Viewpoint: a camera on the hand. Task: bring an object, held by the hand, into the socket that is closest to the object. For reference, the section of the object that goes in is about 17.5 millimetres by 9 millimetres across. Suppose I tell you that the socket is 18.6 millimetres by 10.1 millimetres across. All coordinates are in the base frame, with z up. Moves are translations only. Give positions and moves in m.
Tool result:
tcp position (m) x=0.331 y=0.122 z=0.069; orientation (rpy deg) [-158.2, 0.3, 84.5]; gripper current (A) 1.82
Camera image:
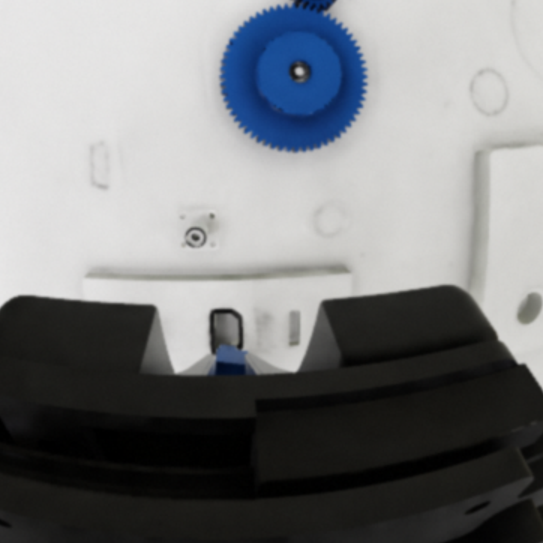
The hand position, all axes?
x=0.331 y=0.122 z=0.069
